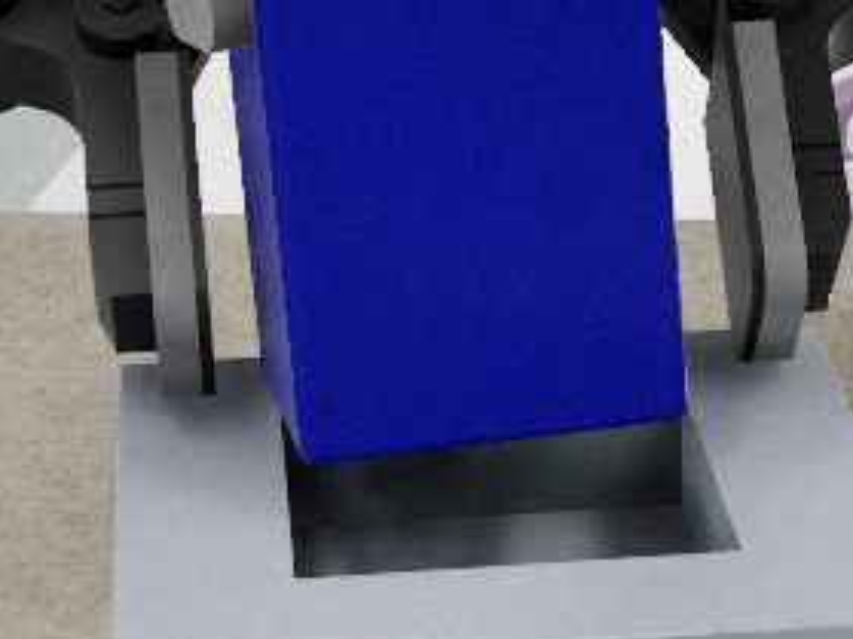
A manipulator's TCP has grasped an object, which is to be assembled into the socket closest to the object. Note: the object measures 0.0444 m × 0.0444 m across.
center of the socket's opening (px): (499, 479)
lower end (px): (467, 398)
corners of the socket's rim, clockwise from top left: (278, 413), (683, 387), (744, 552), (292, 582)
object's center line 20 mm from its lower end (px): (453, 232)
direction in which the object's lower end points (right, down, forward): [0.08, 0.95, 0.30]
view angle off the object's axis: 76 degrees
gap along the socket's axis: 5.1 mm
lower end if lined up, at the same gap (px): (498, 438)
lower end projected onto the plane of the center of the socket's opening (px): (469, 438)

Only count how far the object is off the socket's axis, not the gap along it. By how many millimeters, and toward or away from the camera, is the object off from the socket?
12.7 mm away from the camera.

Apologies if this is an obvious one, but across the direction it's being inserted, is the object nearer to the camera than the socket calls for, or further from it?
further

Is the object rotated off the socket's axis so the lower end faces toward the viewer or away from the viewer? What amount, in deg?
toward, 8 degrees

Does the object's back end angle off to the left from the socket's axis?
yes

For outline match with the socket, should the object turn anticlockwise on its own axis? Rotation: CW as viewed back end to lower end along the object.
no

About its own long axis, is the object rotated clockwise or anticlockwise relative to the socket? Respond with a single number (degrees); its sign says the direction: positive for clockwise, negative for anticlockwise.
-5
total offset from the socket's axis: 13.2 mm
